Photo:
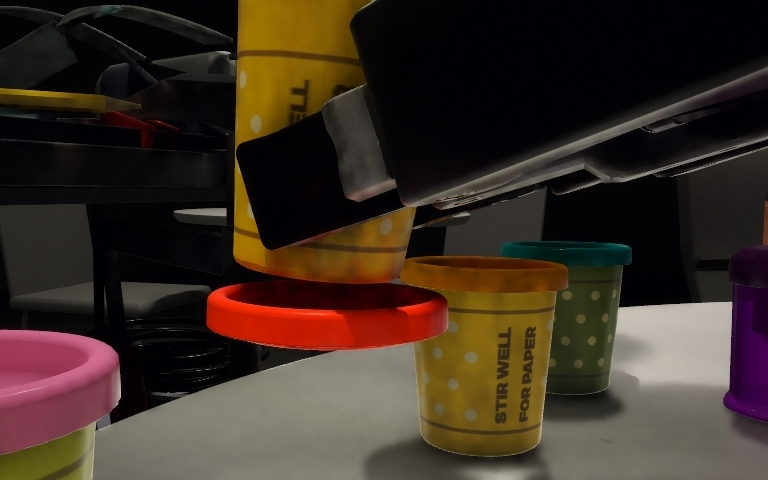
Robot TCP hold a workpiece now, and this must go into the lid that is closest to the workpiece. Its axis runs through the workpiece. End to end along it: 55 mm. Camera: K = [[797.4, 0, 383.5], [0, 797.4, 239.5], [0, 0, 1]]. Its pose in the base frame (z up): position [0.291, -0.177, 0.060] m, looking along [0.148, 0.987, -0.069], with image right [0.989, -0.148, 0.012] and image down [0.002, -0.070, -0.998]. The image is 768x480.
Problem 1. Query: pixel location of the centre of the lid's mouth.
(329,294)
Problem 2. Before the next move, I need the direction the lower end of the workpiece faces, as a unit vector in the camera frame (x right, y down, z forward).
[-0.13, 0.99, 0.10]
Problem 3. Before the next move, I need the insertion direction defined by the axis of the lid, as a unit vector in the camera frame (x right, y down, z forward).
[-0.01, 1.00, 0.07]
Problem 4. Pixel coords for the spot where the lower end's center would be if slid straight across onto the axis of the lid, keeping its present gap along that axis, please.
(329,273)
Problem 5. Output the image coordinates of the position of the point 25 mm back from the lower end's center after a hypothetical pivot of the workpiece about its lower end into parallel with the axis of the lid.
(317,156)
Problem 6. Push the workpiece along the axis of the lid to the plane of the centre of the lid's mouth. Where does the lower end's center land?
(317,290)
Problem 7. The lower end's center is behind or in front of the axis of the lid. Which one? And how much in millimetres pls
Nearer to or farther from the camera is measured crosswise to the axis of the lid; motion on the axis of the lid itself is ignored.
6 mm behind
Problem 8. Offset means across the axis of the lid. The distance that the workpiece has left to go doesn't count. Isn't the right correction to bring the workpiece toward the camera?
Yes
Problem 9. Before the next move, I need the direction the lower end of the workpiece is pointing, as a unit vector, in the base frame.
[-0.11, 0.05, -0.99]
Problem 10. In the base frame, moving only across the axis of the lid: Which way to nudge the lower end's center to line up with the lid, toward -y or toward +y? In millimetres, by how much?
7 mm -y
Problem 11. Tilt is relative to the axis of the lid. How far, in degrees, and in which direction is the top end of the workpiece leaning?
6° to the right
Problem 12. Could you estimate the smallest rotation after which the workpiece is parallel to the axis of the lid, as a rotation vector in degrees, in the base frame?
[-3, -6, 0]
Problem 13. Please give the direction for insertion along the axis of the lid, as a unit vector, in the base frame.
[0.00, 0.00, -1.00]
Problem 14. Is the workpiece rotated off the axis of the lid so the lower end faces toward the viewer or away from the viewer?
Away
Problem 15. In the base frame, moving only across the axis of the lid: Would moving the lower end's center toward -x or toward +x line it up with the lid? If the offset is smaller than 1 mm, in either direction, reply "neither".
+x
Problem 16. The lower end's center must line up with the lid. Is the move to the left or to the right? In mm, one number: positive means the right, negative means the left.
+3
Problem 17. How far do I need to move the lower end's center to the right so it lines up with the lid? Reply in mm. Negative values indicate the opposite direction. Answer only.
+3
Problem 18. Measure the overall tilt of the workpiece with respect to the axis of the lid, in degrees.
7
